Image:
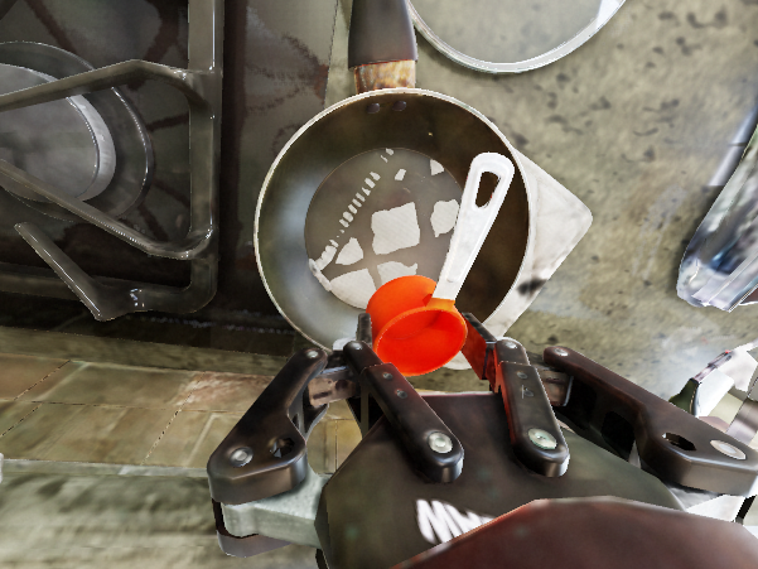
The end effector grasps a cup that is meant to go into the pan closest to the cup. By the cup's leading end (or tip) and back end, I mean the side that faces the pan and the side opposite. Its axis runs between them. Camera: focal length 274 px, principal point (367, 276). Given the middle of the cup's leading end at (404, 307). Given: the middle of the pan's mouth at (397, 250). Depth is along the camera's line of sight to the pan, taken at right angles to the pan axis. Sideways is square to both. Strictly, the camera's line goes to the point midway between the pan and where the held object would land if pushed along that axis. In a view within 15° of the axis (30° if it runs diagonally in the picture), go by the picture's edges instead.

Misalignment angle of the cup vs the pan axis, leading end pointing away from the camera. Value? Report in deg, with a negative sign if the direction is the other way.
-12.4
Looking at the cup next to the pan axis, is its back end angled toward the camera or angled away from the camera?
away
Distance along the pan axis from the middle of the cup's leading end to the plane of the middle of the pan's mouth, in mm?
Unclear at this size: probably 32 to 53 mm. A closer look would help.
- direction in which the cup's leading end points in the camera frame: [-0.17, -0.54, 0.82]
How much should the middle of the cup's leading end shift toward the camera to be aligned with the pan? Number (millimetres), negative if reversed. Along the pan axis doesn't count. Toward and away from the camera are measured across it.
23
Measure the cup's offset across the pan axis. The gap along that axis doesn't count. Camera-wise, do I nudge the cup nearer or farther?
nearer
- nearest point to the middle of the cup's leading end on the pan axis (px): (408, 267)
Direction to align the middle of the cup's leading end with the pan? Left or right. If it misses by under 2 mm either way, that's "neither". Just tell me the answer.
right
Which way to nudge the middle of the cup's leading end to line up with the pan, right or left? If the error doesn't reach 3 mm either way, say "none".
right
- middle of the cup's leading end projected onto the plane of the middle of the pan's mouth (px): (394, 285)
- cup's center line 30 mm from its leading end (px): (419, 342)
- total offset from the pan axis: 27 mm
